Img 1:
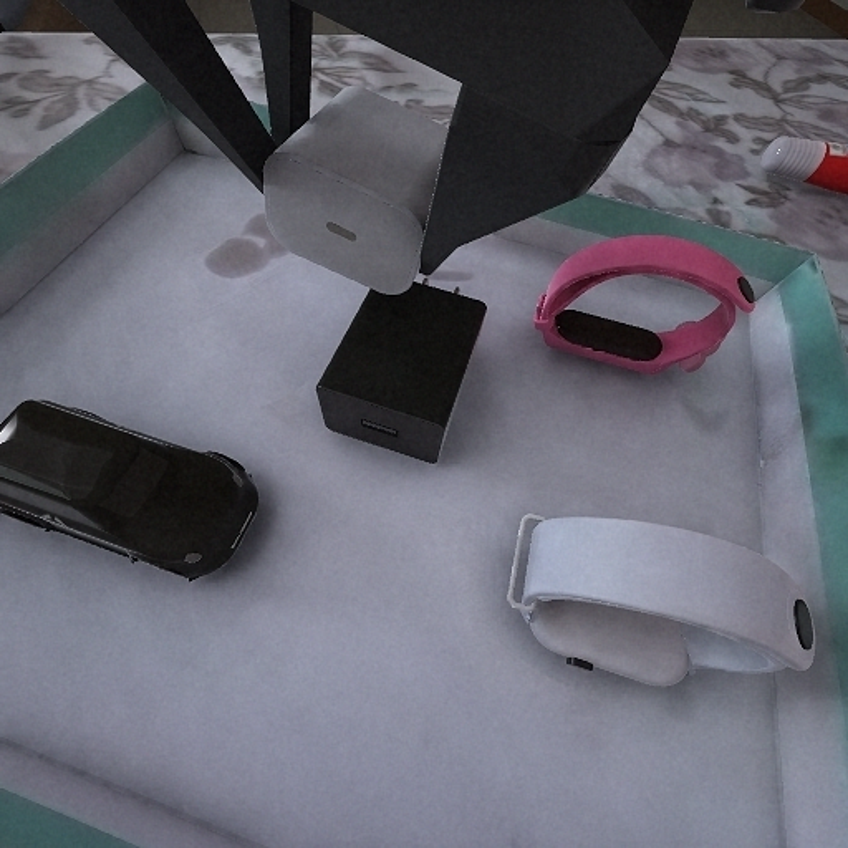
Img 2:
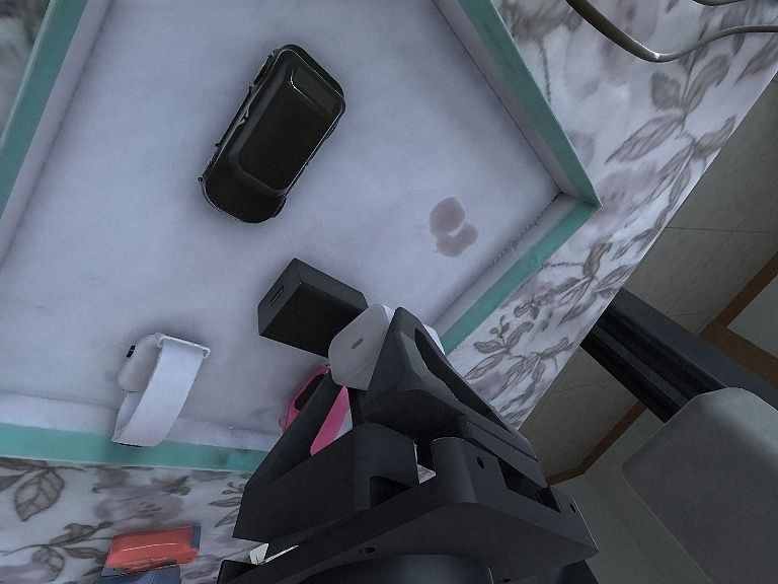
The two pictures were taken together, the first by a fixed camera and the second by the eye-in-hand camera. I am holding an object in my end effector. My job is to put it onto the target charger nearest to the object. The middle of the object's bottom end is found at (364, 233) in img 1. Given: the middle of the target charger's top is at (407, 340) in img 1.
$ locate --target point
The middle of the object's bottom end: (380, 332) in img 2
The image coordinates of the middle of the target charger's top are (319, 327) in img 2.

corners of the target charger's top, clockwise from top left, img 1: (380, 269), (487, 302), (441, 426), (314, 384)
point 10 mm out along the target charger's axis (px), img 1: (408, 318)
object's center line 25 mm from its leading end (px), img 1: (378, 152)
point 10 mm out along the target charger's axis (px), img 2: (322, 339)
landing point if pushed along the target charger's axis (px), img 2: (371, 312)
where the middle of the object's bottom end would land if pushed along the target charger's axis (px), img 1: (367, 275)
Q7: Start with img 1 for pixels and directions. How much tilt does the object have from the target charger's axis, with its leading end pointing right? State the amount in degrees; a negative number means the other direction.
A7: -11
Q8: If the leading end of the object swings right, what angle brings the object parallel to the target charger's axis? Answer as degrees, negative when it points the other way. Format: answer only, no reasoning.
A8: +11
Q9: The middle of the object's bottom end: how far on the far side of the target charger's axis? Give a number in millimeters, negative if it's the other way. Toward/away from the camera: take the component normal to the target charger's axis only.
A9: +28.3
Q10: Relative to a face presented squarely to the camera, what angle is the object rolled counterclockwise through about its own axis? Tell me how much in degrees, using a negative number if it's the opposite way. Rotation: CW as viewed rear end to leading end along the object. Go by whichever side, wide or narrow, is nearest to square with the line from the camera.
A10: -16
